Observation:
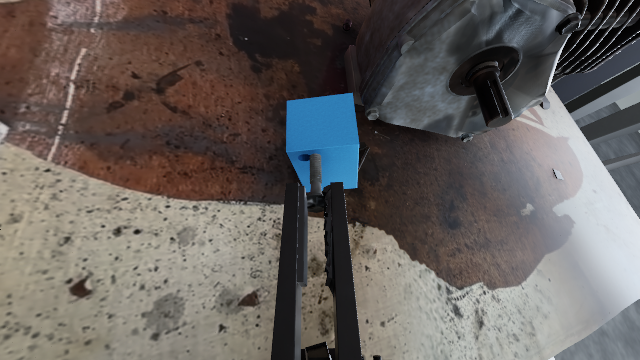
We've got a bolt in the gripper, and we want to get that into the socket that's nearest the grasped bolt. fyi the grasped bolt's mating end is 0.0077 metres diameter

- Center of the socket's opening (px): (304, 157)
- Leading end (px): (315, 156)
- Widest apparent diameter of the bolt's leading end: 12 px
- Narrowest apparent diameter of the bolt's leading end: 6 px
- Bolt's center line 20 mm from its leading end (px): (315, 183)
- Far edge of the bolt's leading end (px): (315, 159)
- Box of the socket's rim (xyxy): [297, 154, 311, 161]
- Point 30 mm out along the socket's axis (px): (305, 199)
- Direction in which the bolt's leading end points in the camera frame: [-0.02, -0.88, 0.47]
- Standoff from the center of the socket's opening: 1.8 mm
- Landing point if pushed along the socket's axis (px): (315, 154)
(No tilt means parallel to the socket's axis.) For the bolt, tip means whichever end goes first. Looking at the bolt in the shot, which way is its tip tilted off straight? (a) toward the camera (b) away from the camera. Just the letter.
b
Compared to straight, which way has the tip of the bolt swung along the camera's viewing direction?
Away from the camera
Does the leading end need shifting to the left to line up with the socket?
Yes
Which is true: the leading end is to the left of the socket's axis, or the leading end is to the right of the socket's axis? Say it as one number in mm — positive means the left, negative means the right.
-7.1
